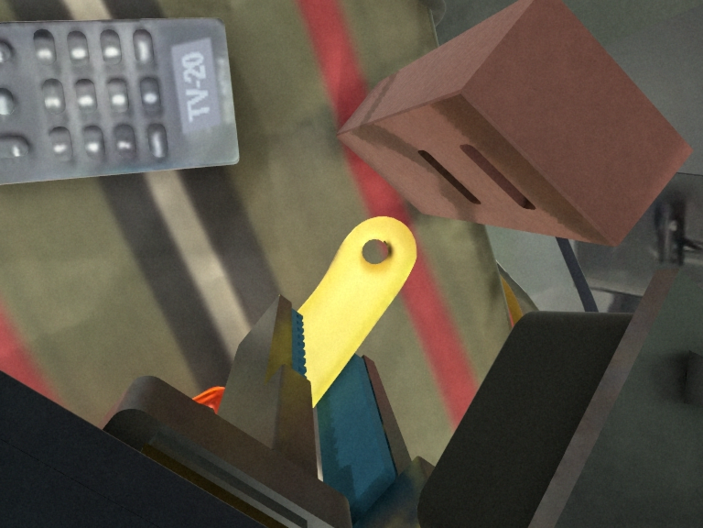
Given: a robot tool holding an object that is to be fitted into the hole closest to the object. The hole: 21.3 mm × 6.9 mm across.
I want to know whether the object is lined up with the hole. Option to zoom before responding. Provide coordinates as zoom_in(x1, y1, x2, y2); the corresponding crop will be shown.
zoom_in(170, 60, 490, 380)
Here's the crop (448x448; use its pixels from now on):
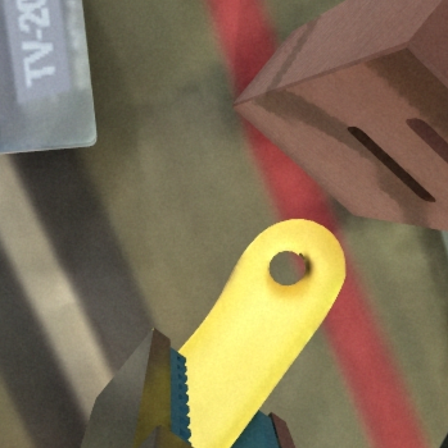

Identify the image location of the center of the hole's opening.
(391, 164)

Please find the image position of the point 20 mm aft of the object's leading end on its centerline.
(261, 318)

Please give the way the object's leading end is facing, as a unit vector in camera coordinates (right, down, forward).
[0.57, -0.82, 0.03]

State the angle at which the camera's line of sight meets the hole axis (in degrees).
76

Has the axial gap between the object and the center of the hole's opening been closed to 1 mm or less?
no

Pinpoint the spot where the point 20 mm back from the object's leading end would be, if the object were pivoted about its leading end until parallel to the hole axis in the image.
(255, 313)

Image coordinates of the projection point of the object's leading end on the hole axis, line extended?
(333, 236)

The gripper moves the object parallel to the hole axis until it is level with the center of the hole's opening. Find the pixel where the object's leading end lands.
(383, 155)

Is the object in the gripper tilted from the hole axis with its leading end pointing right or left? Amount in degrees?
4 degrees left

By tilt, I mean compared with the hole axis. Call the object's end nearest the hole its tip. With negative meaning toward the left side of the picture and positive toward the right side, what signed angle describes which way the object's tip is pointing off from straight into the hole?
-4°

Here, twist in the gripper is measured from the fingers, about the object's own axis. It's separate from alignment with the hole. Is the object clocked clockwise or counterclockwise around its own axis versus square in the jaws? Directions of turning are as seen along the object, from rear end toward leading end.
counterclockwise

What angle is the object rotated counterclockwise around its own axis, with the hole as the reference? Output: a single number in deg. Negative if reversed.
+19

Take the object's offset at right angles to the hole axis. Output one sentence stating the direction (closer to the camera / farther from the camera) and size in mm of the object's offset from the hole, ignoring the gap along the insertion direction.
The object is 1.6 mm closer to the camera.

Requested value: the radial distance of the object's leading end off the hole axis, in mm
2.7
